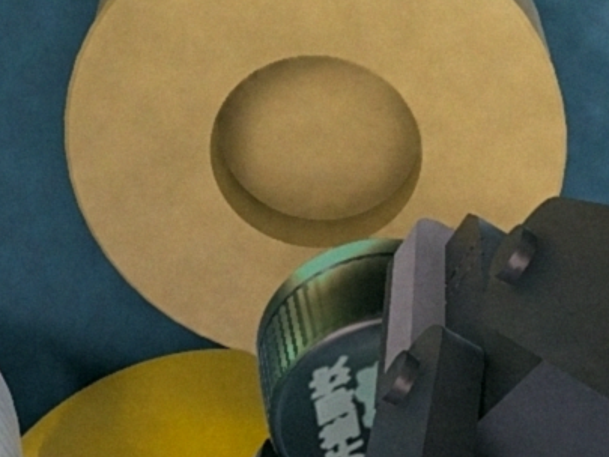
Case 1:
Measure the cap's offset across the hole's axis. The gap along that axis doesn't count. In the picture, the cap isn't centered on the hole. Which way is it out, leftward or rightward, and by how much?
Rightward, 10.2 mm
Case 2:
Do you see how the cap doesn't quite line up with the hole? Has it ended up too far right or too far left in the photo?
It's ended up too far right.
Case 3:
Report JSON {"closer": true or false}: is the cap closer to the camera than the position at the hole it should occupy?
{"closer": false}
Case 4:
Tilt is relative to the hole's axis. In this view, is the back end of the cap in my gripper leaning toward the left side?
No
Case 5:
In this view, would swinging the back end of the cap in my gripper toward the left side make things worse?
No
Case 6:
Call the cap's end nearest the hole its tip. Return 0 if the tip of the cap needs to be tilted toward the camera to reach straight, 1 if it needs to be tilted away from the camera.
1
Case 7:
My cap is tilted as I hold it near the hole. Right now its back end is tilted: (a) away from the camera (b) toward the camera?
a
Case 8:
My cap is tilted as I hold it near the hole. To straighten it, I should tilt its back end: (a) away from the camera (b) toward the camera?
b
